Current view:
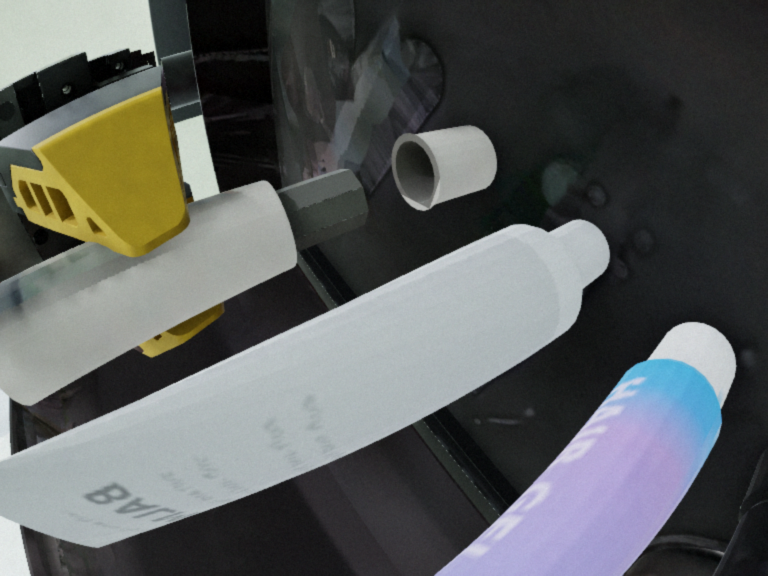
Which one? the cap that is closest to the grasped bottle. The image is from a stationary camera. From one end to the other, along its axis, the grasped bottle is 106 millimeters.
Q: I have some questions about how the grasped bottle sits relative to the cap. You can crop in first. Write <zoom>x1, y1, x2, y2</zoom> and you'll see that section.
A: <zoom>100, 0, 490, 390</zoom>
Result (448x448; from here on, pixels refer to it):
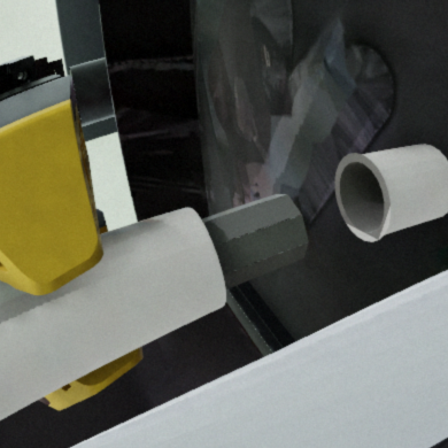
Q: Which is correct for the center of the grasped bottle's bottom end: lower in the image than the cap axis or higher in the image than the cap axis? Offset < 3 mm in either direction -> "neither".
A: neither
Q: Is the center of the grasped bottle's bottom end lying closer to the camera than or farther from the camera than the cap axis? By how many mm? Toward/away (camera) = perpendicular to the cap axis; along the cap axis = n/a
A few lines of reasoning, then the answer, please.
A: Leading end at (290, 225), cap at (361, 197)
Gap along the axis ≈ 19.2 mm
Pushed straight in, it lands at (353, 206)
Its miss has a component of 9.7 px farther from the camera
Scale that way ≈ 2.13 px/mm
Offset = 9.7 / 2.13 = 4.6 mm
So: farther, 4.6 mm
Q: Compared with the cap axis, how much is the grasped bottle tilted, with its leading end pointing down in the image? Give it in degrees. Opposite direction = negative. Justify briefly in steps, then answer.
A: Leading end at (290, 225)
50 mm back along its center line: (90, 302)
If it were straight, that would be at (89, 299)
The difference has a component of 3.3 px down in the image
At about 4.62 px/mm, that's 3.3 / 4.62 = 0.7 mm
Its back end leans asin(0.7 / 50) = 1° that way, so its leading end points up in the image
So: -1
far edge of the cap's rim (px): (342, 203)
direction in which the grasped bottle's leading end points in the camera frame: [0.83, -0.39, 0.39]
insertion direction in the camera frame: [0.83, -0.38, 0.40]
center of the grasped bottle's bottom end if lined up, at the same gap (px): (295, 216)
